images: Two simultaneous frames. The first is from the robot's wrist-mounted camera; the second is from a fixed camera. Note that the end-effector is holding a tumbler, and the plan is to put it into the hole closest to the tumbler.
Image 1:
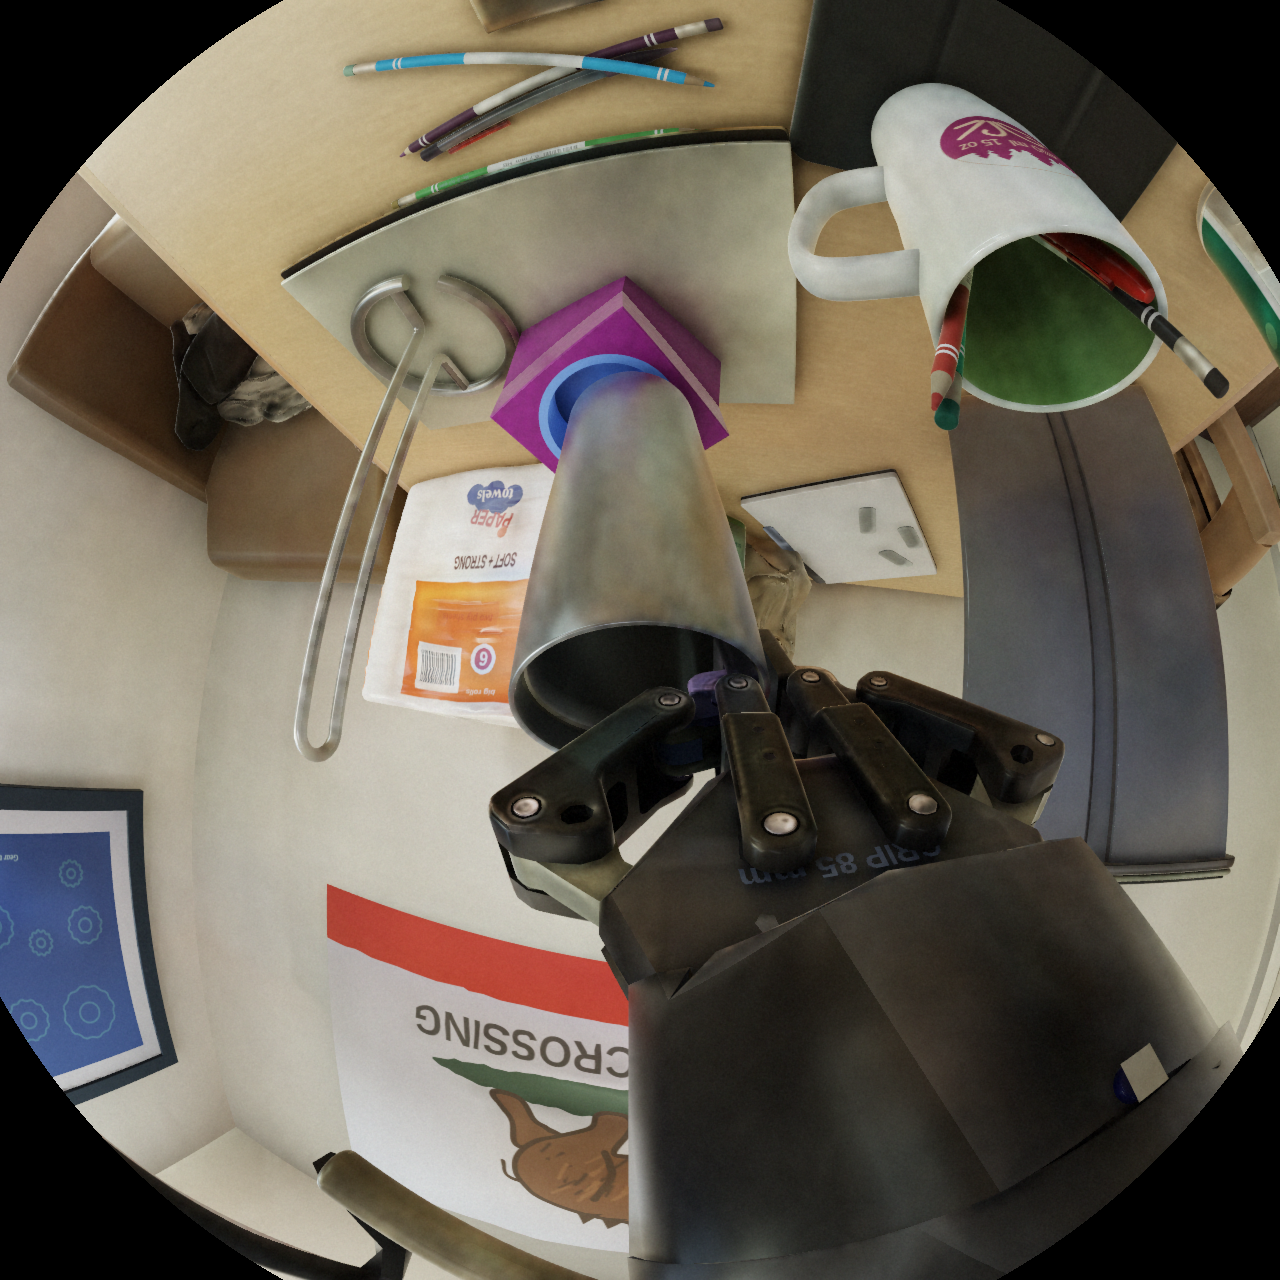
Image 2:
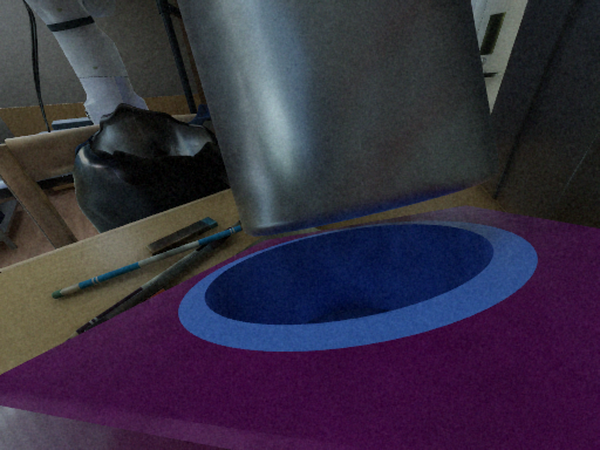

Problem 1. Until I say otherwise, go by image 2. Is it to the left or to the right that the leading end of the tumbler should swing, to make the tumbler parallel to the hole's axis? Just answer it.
Left
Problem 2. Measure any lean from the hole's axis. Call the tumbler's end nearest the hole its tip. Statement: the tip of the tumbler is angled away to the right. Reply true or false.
true
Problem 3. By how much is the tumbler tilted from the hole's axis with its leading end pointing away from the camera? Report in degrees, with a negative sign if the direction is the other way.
-1
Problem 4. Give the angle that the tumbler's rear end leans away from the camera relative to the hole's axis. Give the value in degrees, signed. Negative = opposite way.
1
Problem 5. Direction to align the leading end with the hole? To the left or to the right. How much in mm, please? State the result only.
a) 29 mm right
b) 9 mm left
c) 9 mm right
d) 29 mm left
b
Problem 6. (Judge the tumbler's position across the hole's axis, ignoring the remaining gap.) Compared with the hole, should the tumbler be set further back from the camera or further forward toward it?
Further forward
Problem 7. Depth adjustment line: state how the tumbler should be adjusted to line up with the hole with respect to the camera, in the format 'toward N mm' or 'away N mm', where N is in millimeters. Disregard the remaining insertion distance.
toward 9 mm
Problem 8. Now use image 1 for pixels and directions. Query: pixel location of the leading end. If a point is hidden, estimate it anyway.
(631,428)
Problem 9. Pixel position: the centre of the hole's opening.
(609,419)
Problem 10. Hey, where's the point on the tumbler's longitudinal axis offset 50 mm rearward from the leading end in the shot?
(632,469)
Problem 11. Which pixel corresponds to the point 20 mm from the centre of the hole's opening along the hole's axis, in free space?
(609,435)
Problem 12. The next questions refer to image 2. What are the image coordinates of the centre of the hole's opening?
(332,252)
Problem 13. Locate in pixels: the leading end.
(353,208)
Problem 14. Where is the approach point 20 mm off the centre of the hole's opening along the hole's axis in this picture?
(318,188)
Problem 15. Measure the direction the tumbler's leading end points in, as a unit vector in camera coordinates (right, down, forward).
[0.25, 0.97, 0.07]
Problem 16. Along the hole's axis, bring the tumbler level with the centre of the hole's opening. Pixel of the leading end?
(360,241)
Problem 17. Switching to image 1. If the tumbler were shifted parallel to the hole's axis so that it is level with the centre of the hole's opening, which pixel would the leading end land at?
(631,419)
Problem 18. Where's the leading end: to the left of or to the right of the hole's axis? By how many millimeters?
Right, 13 mm
